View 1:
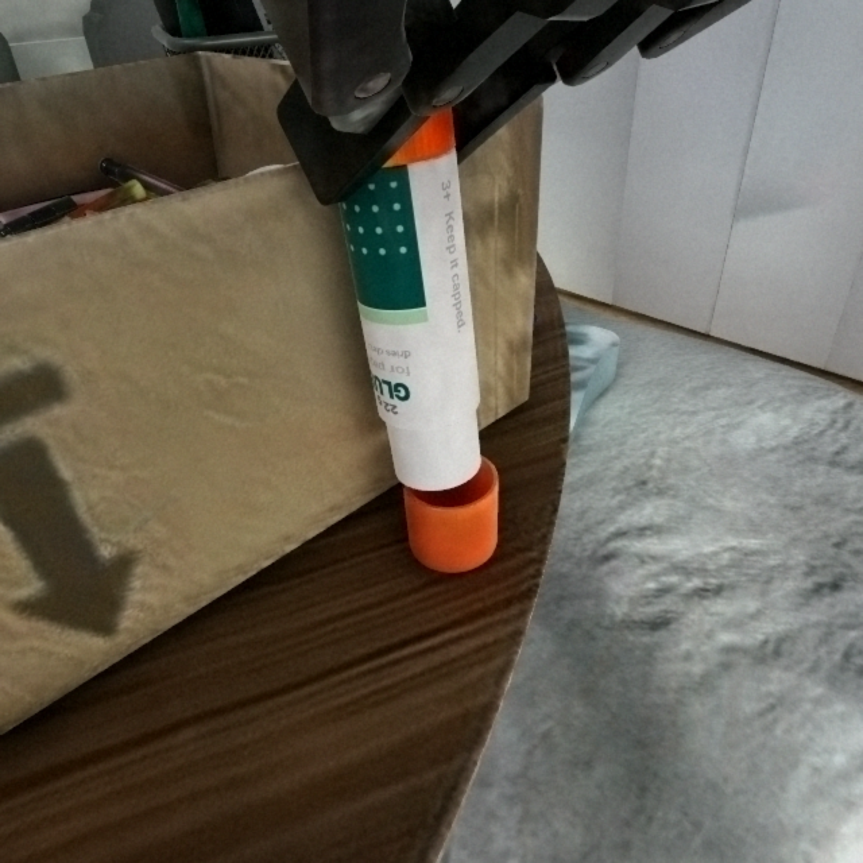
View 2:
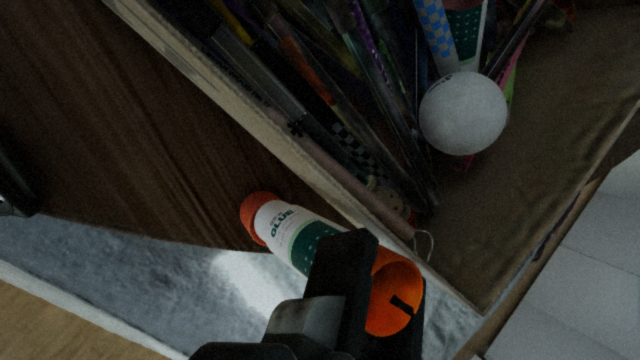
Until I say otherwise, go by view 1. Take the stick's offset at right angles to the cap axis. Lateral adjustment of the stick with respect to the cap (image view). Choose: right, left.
Right
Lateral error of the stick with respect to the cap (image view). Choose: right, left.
Left
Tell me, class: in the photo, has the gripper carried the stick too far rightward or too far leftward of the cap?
It has carried it too far leftward.
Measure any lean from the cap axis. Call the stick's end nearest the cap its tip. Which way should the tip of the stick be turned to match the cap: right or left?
Left
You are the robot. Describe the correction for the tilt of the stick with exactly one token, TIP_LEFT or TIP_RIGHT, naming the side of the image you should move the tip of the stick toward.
TIP_LEFT
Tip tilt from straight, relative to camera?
4.8° toward the camera.
